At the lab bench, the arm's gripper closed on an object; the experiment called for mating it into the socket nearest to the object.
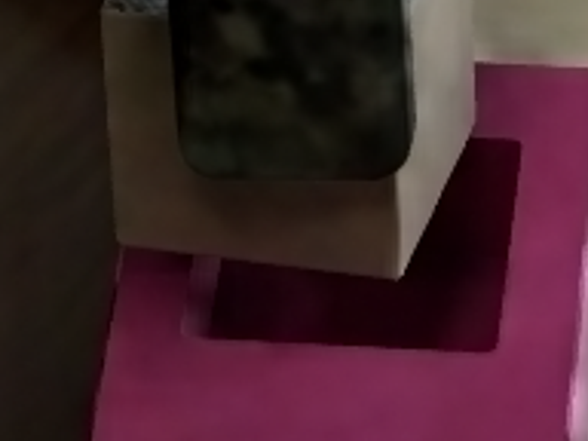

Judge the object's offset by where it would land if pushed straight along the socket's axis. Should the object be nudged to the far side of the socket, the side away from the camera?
No
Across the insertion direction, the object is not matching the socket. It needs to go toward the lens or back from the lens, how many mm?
Toward the lens, 4.2 mm.
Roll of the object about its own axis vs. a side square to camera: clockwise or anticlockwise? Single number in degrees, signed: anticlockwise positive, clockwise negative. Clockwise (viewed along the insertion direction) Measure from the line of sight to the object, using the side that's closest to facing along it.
-19
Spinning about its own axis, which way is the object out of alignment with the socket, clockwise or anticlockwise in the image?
It's out clockwise.
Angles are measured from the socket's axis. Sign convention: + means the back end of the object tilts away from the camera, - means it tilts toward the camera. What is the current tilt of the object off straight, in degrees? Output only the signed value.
+10
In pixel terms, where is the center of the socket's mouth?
[353, 236]
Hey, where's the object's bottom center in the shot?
[298, 185]
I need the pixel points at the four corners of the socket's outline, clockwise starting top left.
[213, 124], [522, 139], [499, 353], [179, 337]
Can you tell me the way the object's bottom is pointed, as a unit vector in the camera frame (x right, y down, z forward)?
[0.03, 0.82, 0.57]
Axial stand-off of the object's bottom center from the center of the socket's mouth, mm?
3.1 mm
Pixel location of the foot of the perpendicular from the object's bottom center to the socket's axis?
[353, 214]
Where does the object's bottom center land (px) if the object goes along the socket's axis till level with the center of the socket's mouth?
[299, 207]
